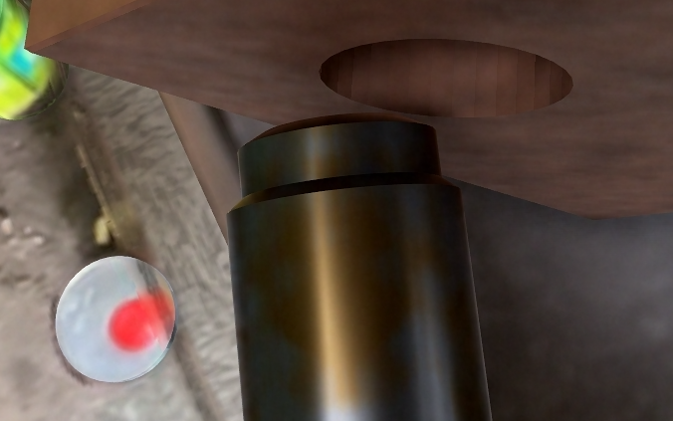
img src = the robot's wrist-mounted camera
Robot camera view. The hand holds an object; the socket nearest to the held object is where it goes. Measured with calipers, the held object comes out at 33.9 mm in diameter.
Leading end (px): (335, 129)
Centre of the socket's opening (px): (444, 82)
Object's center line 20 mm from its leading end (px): (350, 267)
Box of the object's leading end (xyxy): [242, 108, 427, 148]
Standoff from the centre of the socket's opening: 0.0084 m
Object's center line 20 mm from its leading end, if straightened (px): (324, 266)
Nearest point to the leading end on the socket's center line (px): (441, 136)
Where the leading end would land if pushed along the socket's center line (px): (339, 75)

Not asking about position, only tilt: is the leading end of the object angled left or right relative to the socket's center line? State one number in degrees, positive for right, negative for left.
-11

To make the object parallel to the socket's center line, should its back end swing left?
Yes

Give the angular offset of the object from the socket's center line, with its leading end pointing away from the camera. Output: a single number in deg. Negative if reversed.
-5

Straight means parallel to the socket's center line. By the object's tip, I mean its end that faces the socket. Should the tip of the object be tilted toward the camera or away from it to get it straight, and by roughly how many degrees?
Away from the camera, 5°
